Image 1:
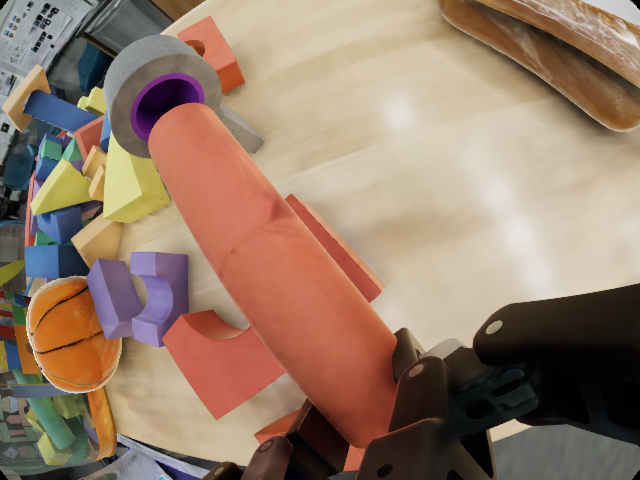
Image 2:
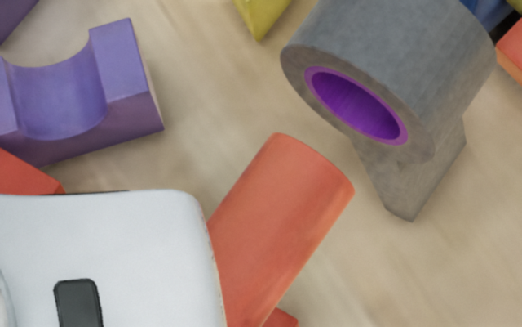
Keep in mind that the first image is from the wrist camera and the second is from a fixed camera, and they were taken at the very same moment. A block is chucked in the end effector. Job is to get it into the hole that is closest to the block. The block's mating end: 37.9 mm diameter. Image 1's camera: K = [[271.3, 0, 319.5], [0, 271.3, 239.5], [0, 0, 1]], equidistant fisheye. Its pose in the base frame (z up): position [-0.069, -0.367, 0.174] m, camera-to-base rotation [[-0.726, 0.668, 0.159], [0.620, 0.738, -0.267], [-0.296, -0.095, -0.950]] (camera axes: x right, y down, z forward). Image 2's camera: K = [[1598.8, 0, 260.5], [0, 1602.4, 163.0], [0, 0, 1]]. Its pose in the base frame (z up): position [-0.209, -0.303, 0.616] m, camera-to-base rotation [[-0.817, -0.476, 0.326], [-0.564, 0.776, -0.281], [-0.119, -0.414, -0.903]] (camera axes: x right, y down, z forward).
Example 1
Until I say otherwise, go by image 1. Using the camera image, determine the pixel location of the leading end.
(183,135)
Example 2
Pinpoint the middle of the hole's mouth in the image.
(168,110)
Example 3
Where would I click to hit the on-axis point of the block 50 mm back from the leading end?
(228,206)
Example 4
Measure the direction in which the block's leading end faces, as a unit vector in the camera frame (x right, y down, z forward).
[-0.61, -0.76, 0.21]
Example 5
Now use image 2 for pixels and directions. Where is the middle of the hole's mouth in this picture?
(355,106)
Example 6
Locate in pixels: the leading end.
(313,163)
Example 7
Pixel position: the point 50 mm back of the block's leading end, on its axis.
(232,274)
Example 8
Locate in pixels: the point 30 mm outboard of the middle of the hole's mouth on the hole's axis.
(310,169)
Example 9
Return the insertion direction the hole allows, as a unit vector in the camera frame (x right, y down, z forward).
[0.56, -0.78, 0.28]
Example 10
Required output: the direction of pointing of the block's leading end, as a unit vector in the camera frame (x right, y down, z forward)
[0.58, -0.78, 0.22]
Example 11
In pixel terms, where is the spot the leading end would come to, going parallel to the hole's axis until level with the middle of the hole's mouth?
(354,105)
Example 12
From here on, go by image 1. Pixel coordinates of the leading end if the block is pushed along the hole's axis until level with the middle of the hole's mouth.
(167,110)
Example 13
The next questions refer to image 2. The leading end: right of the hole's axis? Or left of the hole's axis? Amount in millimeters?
Left, 0.3 mm
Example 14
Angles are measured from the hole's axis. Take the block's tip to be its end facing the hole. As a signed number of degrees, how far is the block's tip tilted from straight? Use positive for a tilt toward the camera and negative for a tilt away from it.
+3°
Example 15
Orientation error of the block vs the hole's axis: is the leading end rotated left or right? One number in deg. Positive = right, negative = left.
1
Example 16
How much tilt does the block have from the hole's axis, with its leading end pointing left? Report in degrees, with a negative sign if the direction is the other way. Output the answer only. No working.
-1
